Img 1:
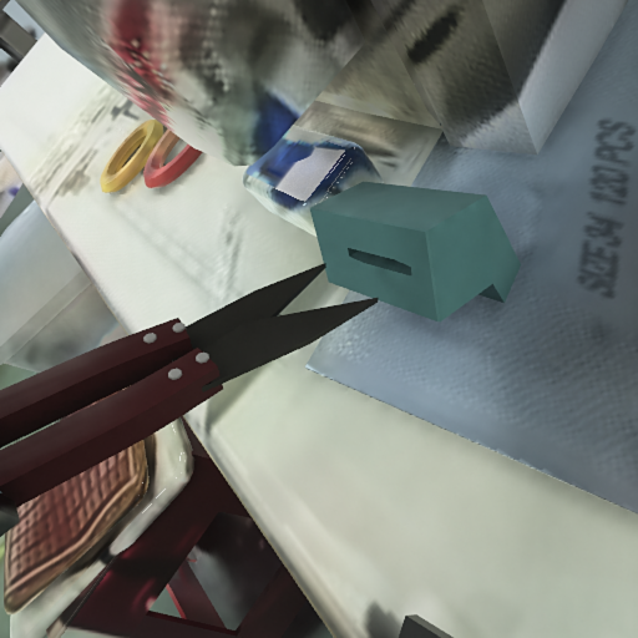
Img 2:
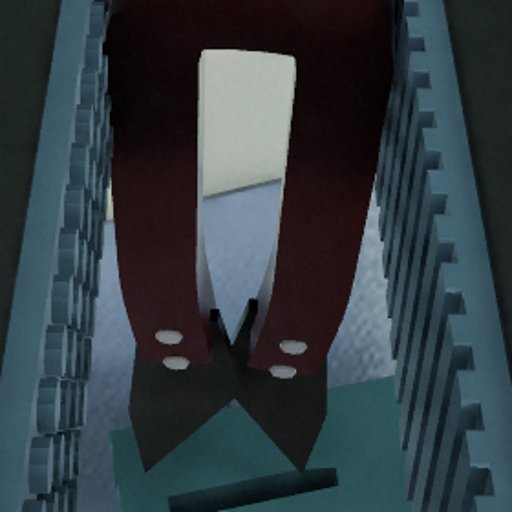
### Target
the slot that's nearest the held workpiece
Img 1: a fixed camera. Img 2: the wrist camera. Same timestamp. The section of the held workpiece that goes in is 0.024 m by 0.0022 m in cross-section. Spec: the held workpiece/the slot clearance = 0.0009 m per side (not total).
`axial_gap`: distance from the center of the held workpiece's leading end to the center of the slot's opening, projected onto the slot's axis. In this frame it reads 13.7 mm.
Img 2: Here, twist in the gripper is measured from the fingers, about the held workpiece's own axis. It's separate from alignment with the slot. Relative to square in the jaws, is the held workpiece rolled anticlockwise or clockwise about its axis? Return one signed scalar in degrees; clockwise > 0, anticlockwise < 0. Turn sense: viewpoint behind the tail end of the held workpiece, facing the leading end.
-1
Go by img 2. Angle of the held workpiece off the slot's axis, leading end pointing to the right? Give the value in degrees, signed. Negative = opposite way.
-4
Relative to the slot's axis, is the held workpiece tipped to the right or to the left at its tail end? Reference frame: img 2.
Right
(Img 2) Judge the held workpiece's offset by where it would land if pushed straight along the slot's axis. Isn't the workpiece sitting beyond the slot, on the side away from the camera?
No
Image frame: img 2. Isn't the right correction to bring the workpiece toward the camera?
No
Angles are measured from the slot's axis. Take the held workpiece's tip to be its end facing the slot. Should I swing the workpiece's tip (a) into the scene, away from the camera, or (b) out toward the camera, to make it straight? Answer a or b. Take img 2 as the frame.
b
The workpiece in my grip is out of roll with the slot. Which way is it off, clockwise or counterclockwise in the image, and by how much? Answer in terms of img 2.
Clockwise, by 10°.
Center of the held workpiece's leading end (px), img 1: [350, 281]
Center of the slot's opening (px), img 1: [377, 261]
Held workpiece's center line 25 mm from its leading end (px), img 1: [270, 320]
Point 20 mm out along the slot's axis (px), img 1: [324, 293]
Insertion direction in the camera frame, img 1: [0.76, -0.48, 0.44]
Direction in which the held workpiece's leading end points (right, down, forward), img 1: [0.81, -0.41, 0.42]
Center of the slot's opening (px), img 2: [253, 491]
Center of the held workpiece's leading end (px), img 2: [224, 468]
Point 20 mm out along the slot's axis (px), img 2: [248, 435]
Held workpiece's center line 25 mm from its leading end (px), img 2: [228, 397]
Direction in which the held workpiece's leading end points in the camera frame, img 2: [-0.03, 0.56, 0.83]
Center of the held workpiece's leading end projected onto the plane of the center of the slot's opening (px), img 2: [228, 505]
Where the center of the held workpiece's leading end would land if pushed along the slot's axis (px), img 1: [386, 259]
